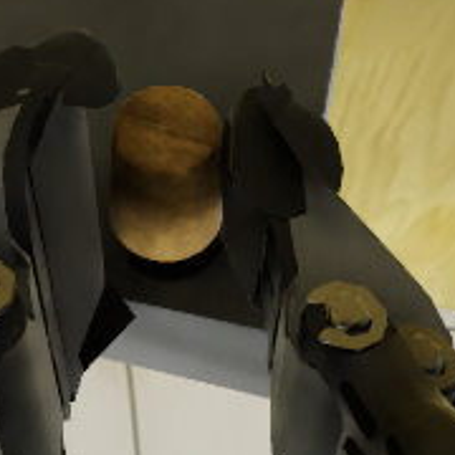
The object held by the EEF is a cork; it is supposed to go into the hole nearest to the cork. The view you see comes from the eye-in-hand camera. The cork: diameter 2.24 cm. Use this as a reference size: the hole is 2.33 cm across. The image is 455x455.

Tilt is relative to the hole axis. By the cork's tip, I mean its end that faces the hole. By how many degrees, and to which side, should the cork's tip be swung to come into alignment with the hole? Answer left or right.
5 degrees, right

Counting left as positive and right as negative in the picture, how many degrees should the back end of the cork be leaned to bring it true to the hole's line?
5°

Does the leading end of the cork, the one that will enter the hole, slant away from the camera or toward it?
away

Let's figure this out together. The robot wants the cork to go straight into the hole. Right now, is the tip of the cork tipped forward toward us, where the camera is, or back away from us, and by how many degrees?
Back away from us, 6 degrees.

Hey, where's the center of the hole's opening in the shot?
(170,227)

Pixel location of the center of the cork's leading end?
(165,208)

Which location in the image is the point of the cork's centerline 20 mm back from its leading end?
(166,159)

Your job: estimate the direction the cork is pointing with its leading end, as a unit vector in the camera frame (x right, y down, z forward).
[0.02, 0.55, 0.84]

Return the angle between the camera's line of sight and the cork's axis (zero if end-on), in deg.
25°

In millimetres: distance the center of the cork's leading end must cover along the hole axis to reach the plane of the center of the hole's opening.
7.9 mm

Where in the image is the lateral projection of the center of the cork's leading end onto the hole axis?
(167,208)

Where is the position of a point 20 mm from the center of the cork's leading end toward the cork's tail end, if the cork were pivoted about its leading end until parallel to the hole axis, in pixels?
(154,151)

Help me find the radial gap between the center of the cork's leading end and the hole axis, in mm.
0.2 mm
